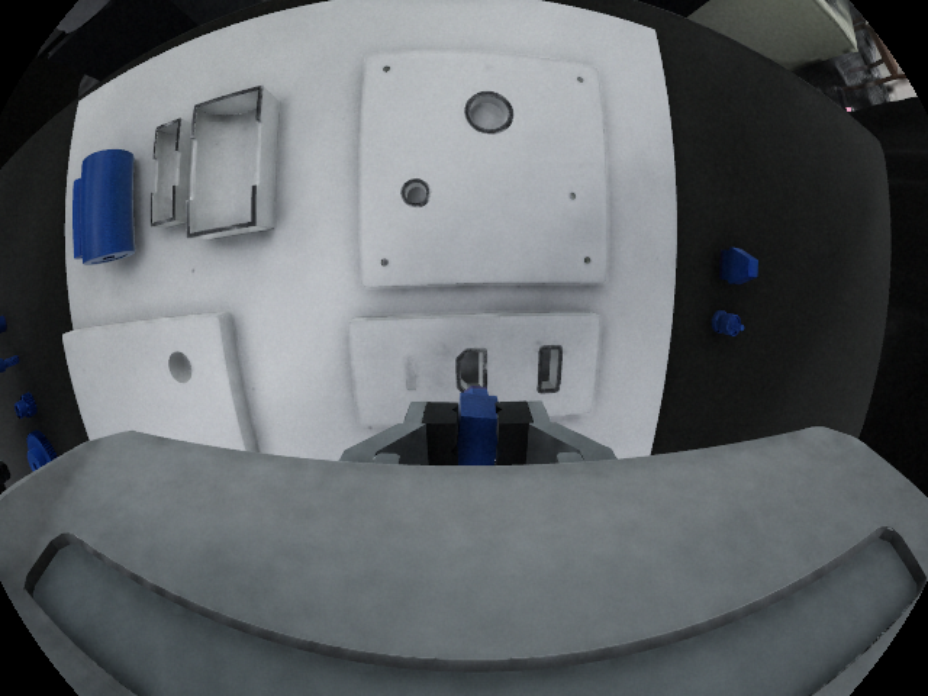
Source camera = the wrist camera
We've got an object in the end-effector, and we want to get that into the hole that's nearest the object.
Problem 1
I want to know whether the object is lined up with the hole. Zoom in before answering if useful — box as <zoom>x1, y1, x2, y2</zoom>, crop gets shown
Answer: <zoom>420, 290, 570, 440</zoom>
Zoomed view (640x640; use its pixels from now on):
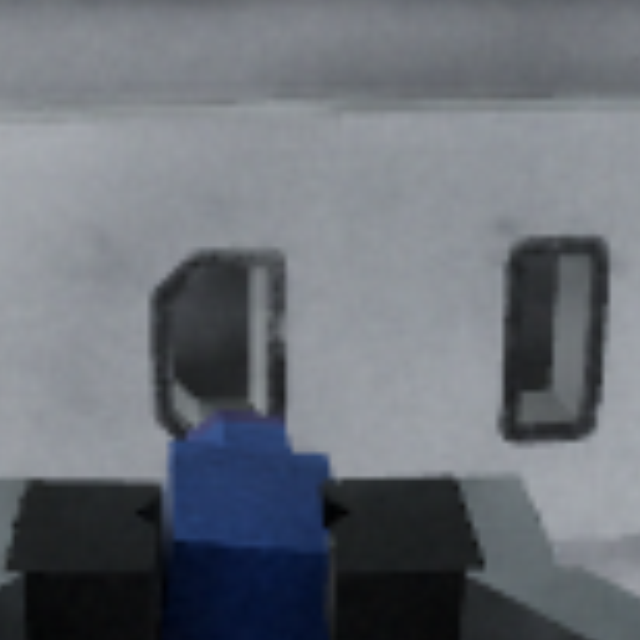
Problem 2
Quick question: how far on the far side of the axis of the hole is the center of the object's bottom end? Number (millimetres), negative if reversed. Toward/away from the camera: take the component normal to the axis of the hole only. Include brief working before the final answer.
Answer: Leading end at (221, 505), hole at (219, 354)
Gap along the axis ≈ 33.6 mm
Pushed straight in, it lands at (186, 375)
Its miss has a component of 9.9 px further from the camera
Scale that way ≈ 8.89 px/mm
Offset = 9.9 / 8.89 = 1.1 mm
Answer: 1.1
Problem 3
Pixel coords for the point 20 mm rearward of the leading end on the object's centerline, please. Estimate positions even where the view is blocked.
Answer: (244, 624)
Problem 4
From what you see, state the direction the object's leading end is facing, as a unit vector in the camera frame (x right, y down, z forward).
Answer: [-0.06, -0.29, 0.96]
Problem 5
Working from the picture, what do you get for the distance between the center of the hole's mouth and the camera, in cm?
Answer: 16.2 cm
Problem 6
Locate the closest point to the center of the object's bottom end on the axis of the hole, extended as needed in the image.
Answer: (263, 480)
